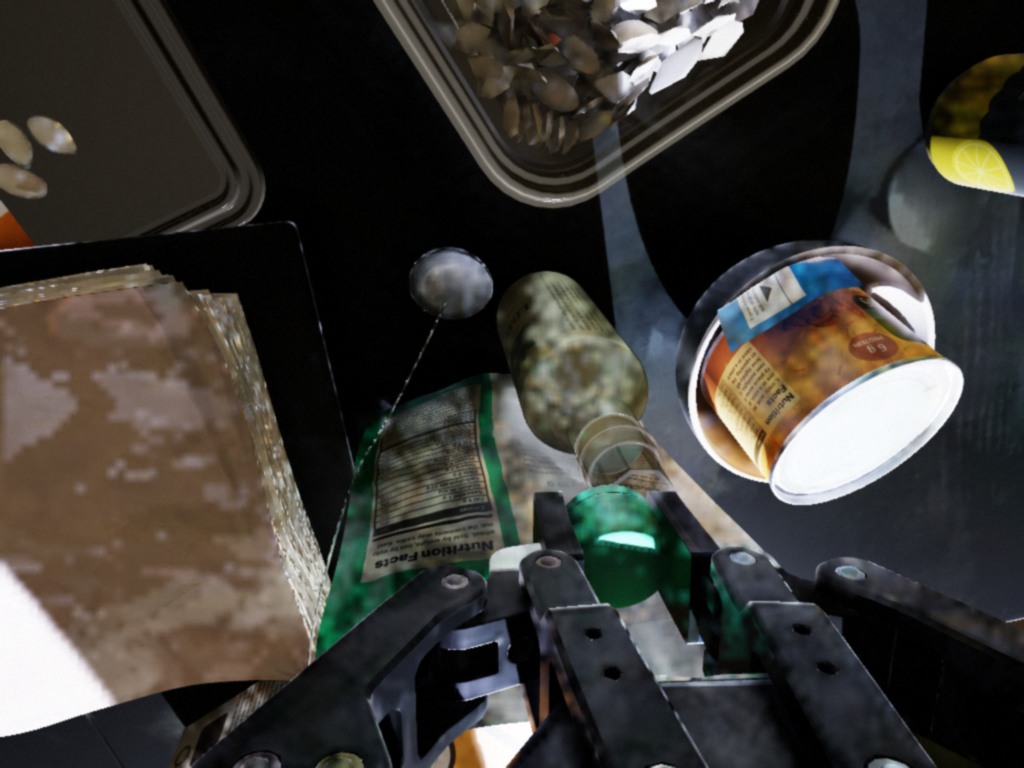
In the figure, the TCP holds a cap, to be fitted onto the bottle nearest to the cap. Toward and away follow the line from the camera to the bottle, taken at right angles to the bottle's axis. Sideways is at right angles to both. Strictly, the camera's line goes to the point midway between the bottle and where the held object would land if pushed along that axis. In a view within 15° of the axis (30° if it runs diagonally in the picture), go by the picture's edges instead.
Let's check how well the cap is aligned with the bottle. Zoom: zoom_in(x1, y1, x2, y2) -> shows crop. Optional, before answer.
zoom_in(510, 400, 760, 650)
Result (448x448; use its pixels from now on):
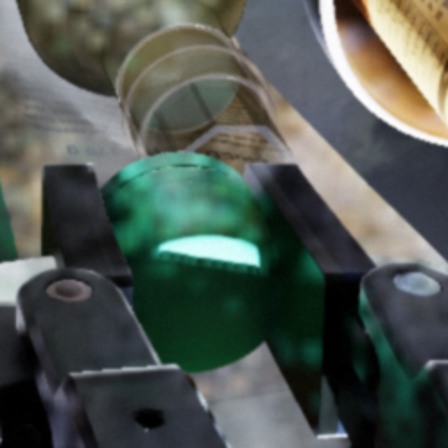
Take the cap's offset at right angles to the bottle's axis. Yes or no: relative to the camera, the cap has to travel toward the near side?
No
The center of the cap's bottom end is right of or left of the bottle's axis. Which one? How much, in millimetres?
11 mm left
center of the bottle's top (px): x=230, y=178
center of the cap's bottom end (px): x=171, y=222
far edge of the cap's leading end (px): x=201, y=283
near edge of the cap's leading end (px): x=140, y=158
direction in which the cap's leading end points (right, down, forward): [-0.05, -0.43, 0.90]
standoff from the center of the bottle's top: 12 mm
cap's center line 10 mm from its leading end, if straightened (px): x=190, y=267
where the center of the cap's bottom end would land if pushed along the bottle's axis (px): x=152, y=176
